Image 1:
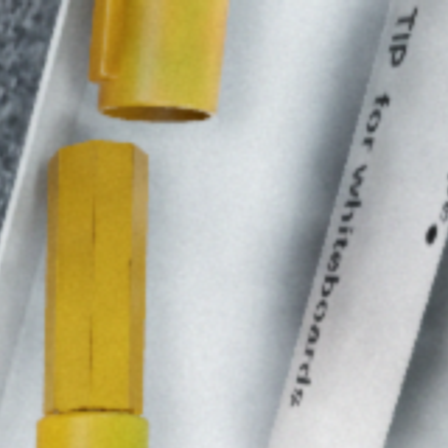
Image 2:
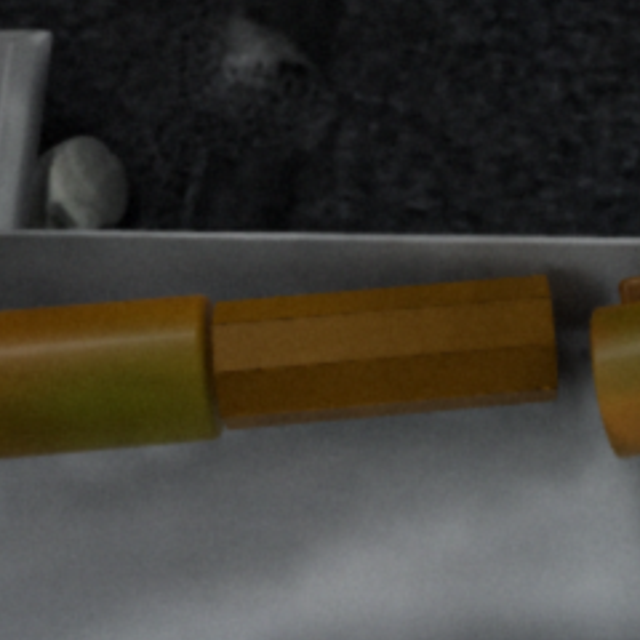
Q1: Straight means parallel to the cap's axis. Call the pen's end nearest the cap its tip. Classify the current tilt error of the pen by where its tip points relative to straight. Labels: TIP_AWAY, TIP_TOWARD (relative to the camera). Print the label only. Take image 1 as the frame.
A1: TIP_AWAY

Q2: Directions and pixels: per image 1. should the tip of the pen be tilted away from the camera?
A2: no

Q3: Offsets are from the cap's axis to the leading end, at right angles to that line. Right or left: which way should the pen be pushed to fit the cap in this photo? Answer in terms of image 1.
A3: It should be pushed to the right.

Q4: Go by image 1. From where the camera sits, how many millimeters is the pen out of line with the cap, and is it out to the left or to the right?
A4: 7 mm, to the left

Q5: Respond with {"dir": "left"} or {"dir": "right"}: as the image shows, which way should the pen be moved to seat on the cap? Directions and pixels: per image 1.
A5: {"dir": "right"}

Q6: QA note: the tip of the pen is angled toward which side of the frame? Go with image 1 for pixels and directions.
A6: Left
